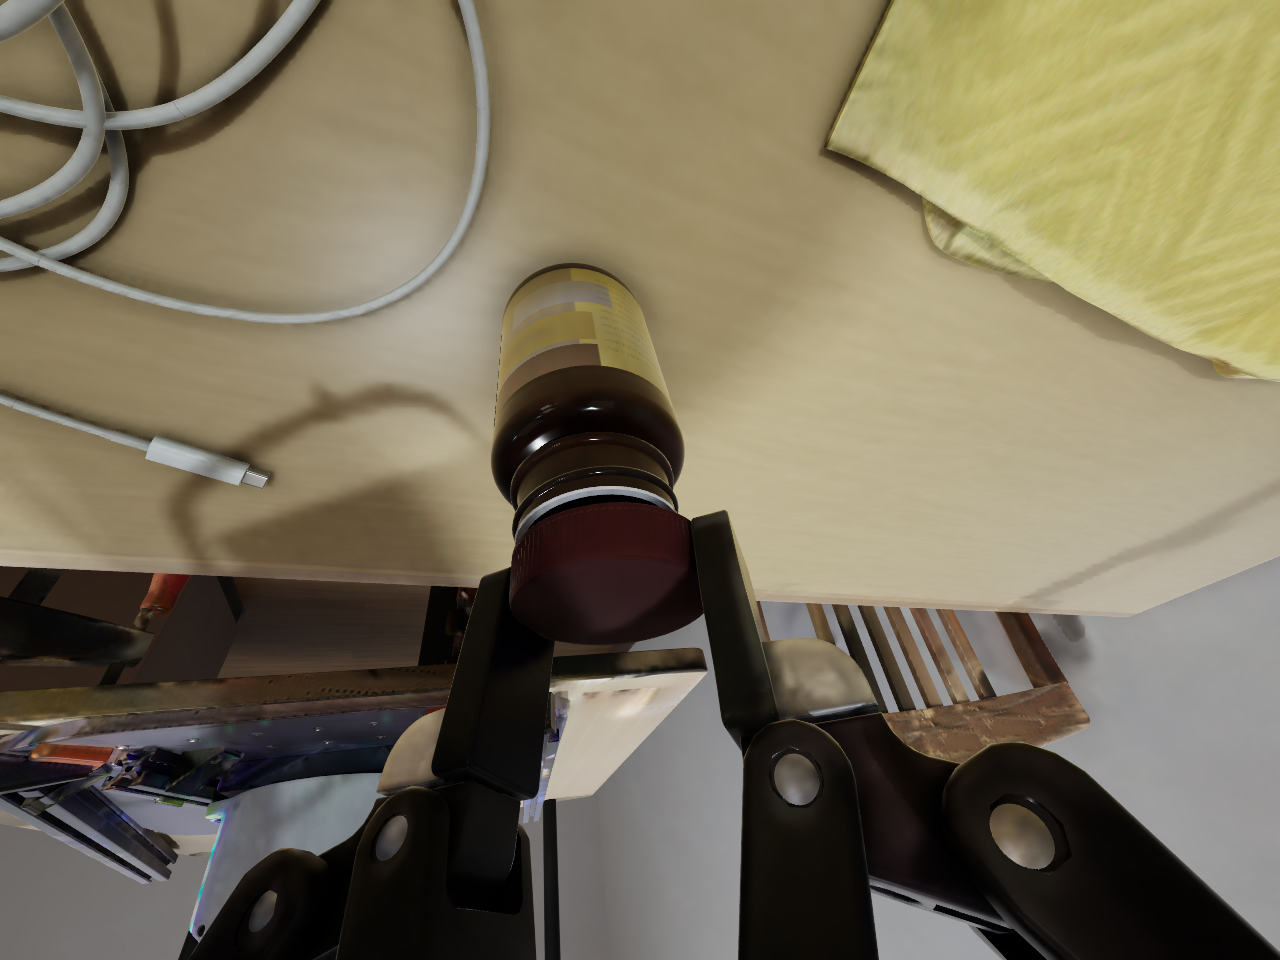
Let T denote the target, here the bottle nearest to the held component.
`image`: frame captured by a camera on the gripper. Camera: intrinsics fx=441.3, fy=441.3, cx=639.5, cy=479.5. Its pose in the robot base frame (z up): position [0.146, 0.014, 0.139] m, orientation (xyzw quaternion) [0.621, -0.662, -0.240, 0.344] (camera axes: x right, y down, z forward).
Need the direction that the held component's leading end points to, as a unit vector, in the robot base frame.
[0.01, -0.07, -1.00]
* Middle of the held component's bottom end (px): x=611, y=560
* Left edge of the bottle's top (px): x=515, y=554
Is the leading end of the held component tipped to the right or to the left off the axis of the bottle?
Right
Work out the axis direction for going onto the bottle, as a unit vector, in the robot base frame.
[0.00, 0.00, -1.00]
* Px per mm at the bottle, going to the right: 4.7
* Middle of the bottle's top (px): x=600, y=542
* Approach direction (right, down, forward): [-0.16, -0.75, 0.65]
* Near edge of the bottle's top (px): x=592, y=488
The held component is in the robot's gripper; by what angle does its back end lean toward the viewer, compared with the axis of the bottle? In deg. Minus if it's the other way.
0
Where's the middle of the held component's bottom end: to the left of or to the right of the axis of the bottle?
Right
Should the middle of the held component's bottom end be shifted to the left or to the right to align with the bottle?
Left
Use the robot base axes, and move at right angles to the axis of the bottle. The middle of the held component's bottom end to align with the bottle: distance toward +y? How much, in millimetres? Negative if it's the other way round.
2.0
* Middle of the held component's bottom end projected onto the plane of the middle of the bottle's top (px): x=610, y=548
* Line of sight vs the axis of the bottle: 57°
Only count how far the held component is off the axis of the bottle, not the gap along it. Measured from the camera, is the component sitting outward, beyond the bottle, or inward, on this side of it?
Outward
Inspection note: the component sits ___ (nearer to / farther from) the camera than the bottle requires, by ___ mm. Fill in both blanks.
Farther from, 3.0 mm
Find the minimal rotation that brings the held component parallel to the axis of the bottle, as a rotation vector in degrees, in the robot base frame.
[4, 1, 0]
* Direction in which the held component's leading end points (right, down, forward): [-0.09, -0.76, 0.65]
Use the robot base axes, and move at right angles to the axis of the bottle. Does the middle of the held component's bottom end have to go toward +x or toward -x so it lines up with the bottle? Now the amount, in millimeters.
+x, 3.0 mm
